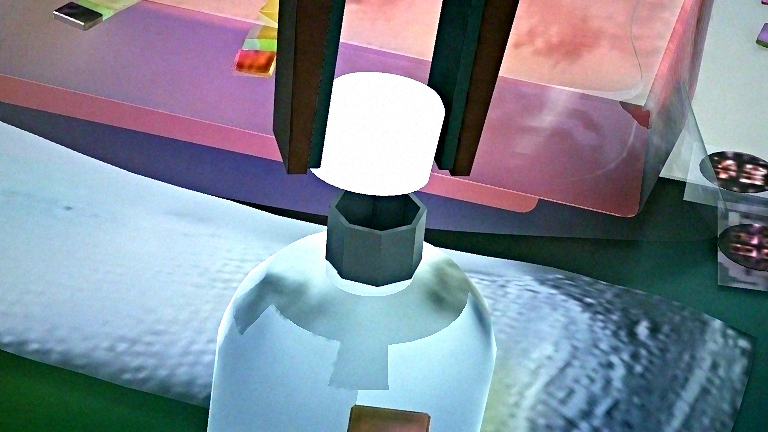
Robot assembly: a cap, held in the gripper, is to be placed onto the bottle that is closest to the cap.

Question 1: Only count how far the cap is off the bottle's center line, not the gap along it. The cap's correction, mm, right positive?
2.7 mm

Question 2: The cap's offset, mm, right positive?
-2.7 mm

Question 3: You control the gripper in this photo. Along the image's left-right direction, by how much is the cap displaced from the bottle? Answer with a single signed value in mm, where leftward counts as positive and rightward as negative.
+2.7 mm

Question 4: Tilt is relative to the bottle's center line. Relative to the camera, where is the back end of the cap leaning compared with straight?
Away from the camera

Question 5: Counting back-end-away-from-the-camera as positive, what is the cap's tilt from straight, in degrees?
6.5 degrees

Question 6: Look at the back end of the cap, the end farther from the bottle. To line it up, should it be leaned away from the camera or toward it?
Toward it

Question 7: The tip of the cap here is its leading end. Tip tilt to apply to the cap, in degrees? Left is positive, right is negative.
-3.7°

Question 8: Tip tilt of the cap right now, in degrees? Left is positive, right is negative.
+3.7°

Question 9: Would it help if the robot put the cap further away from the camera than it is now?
Yes

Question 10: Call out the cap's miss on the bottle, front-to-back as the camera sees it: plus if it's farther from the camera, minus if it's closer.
-13.1 mm
